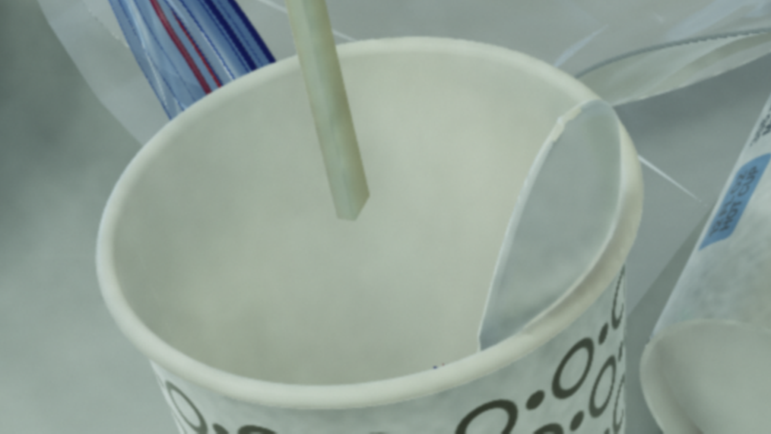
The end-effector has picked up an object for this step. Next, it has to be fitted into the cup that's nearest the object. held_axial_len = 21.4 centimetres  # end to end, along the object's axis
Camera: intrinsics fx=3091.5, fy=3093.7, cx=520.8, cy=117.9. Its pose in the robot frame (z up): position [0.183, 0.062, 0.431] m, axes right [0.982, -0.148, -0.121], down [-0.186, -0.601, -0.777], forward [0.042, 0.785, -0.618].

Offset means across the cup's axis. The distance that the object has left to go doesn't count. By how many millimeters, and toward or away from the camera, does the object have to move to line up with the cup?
3 mm away from the camera.

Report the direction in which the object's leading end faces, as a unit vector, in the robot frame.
[0.01, 0.02, -1.00]

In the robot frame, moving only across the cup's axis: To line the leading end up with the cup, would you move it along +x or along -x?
+x

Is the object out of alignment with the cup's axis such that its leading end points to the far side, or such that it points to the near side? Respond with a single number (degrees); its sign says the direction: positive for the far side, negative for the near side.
+1

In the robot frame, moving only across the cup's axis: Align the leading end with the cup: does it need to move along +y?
yes

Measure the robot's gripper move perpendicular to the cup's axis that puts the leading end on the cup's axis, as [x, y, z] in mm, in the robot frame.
[2.1, 2.7, 0.0]

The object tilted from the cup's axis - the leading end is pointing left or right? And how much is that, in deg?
0°

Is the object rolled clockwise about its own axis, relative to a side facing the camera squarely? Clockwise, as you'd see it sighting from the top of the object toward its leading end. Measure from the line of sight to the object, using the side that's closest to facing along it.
yes

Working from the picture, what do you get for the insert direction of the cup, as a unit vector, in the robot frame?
[0.00, 0.00, -1.00]
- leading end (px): (353, 206)
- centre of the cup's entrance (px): (366, 204)
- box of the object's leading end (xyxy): [335, 191, 370, 221]
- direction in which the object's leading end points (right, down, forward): [0.12, 0.76, 0.63]
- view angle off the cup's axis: 51°
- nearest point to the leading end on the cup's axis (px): (364, 193)
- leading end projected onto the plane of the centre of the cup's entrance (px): (355, 217)
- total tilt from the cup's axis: 1°
